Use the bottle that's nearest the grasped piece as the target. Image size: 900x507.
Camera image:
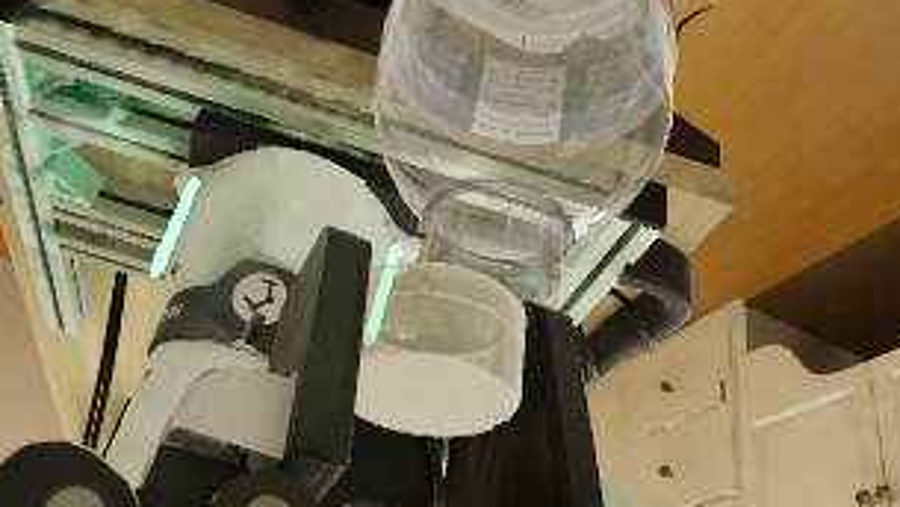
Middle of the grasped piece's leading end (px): (431, 314)
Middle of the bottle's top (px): (488, 282)
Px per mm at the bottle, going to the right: 5.7
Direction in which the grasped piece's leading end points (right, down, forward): [0.12, -0.74, 0.66]
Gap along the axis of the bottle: 17.5 mm
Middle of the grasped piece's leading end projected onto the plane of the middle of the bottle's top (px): (451, 220)
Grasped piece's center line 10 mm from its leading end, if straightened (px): (419, 376)

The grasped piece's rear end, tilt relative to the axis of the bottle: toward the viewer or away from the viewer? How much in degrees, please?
1° toward

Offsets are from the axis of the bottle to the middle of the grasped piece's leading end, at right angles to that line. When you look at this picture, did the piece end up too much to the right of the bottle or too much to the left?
left

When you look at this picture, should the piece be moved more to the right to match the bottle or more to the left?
right

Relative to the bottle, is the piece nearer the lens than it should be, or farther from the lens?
Nearer

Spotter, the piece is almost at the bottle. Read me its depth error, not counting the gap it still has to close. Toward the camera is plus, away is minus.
+16.2 mm

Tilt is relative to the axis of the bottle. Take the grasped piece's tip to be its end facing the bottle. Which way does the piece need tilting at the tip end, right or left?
Right

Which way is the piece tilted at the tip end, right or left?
Left
